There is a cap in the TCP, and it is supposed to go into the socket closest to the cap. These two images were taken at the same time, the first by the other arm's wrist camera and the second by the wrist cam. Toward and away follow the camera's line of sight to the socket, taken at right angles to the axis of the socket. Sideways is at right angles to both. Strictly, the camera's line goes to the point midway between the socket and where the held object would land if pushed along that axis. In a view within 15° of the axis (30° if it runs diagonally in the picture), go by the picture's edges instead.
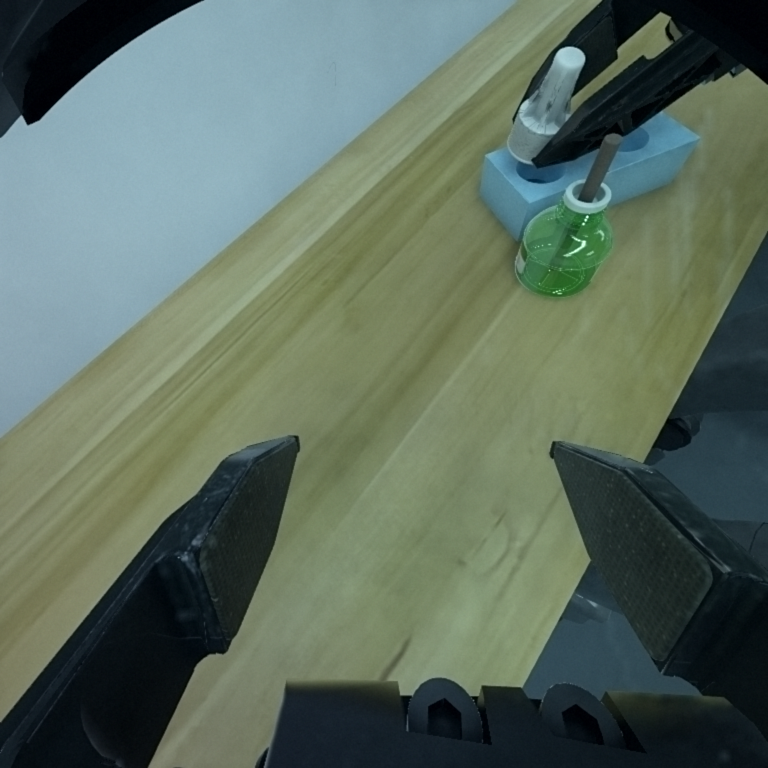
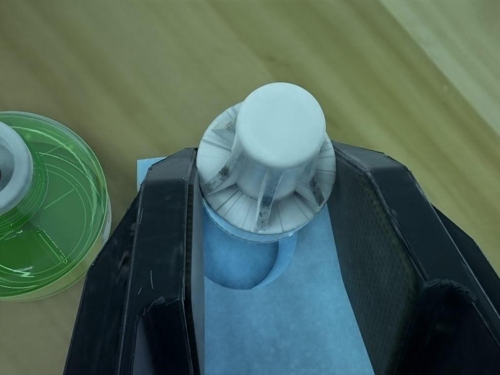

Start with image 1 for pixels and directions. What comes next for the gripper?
Swing the cap's back end 9° left and 6° away from the camera, pivoting on its leading end. Move the cap 8.6 mm right and 3.2 mm away from the camera. Then guide it straight in.
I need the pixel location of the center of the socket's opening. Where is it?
[541, 167]
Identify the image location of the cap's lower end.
[531, 145]
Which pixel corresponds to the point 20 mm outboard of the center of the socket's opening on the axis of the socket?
[552, 131]
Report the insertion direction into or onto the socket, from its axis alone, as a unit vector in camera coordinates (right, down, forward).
[0.12, 0.42, 0.90]
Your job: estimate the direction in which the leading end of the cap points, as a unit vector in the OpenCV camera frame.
[0.00, 0.27, 0.96]
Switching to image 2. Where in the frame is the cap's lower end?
[260, 181]
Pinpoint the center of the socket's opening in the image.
[241, 230]
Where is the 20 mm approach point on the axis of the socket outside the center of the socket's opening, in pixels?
[261, 213]
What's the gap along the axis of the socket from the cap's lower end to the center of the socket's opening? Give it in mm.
13.8 mm
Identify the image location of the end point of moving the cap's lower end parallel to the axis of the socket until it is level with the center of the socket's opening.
[247, 196]
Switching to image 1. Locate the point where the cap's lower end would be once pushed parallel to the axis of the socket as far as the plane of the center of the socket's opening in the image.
[525, 169]
